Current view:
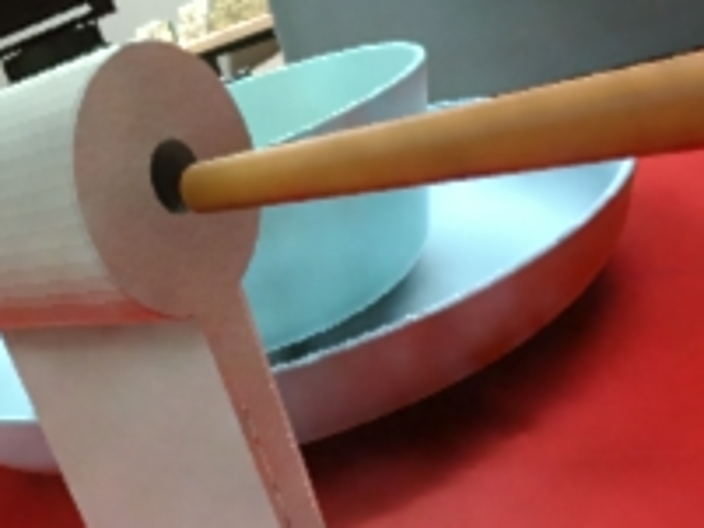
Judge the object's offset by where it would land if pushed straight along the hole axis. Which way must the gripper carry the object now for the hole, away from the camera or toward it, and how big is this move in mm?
Away from the camera, 1.0 mm.
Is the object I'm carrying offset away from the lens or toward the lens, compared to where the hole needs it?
It's offset toward the lens.
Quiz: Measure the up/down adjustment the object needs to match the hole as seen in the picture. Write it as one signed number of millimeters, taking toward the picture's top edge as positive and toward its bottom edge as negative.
+1.7 mm
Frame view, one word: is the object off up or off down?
down
